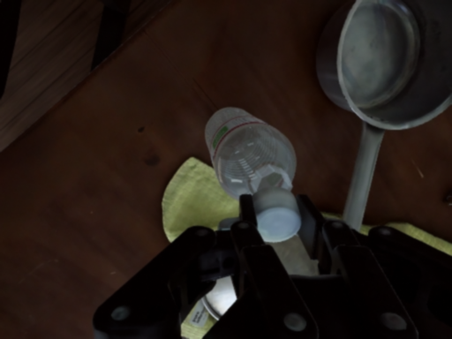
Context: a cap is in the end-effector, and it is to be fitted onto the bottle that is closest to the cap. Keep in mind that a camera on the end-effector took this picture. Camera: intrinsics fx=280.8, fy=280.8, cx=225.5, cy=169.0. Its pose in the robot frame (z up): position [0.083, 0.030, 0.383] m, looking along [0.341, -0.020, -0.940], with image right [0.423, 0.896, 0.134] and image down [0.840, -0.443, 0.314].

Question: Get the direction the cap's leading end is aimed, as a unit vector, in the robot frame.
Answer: [-0.19, 0.22, -0.96]

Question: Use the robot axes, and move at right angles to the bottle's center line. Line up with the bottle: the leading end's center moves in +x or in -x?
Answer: -x

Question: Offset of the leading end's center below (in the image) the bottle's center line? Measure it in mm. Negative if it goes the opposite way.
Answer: 8

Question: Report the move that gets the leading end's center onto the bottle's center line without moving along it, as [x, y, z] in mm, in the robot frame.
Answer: [-5.5, 6.7, 0.0]

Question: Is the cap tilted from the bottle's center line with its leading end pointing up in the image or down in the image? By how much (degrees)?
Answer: Up, 16°

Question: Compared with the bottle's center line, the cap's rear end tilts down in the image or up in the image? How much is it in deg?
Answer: Down, 16°

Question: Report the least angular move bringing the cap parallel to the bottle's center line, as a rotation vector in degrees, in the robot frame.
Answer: [-13, -11, 0]

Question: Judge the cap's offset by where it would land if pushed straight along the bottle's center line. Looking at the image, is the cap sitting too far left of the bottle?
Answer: Yes

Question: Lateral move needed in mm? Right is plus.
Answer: 4 mm

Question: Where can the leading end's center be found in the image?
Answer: (271, 205)

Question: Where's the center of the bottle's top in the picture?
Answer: (274, 188)

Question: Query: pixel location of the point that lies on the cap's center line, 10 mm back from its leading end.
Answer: (274, 217)

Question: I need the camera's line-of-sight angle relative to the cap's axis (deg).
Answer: 42°

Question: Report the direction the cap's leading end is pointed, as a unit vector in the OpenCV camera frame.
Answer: [-0.02, -0.56, 0.83]

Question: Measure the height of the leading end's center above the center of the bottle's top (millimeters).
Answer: 8 mm

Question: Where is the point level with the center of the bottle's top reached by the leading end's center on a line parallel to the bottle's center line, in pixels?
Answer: (267, 200)

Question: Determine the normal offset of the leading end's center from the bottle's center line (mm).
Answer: 9 mm
